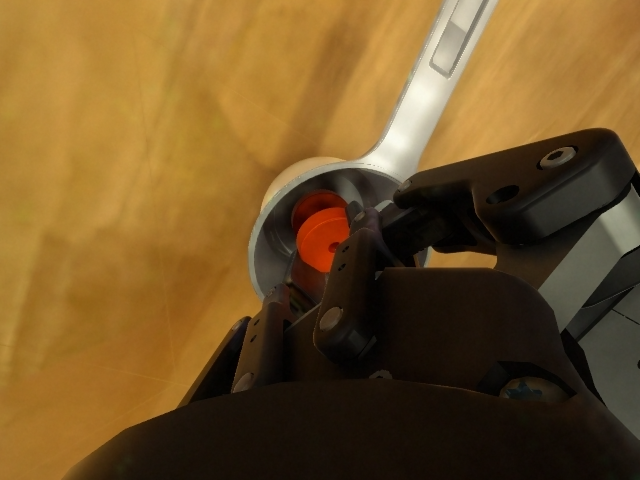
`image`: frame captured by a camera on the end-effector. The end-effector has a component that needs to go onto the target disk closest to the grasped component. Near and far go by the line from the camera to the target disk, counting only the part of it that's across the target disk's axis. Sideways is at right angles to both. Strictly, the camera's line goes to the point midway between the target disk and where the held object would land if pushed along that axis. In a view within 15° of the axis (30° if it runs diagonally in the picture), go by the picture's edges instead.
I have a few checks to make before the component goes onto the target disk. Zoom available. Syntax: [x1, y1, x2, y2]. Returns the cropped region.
[270, 160, 410, 300]
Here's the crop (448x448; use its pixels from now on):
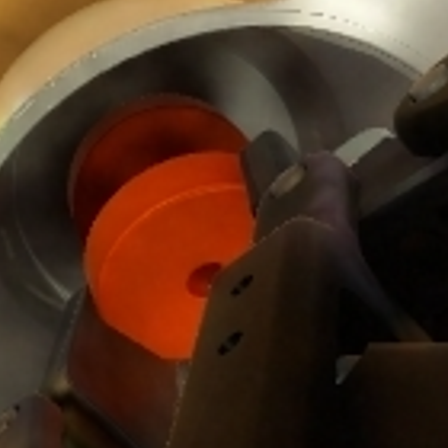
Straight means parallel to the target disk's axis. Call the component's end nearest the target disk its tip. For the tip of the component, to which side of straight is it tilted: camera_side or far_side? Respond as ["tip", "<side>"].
["tip", "camera_side"]
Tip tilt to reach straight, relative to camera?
16° away from the camera.
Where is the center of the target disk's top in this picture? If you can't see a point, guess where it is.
(171, 202)
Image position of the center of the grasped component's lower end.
(190, 242)
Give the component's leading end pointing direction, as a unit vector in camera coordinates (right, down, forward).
[-0.28, -0.62, 0.73]
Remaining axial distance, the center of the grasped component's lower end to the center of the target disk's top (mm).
18.2 mm
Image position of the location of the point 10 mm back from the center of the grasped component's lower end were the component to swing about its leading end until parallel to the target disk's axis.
(204, 266)
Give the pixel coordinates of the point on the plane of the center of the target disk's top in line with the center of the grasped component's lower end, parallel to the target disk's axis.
(168, 204)
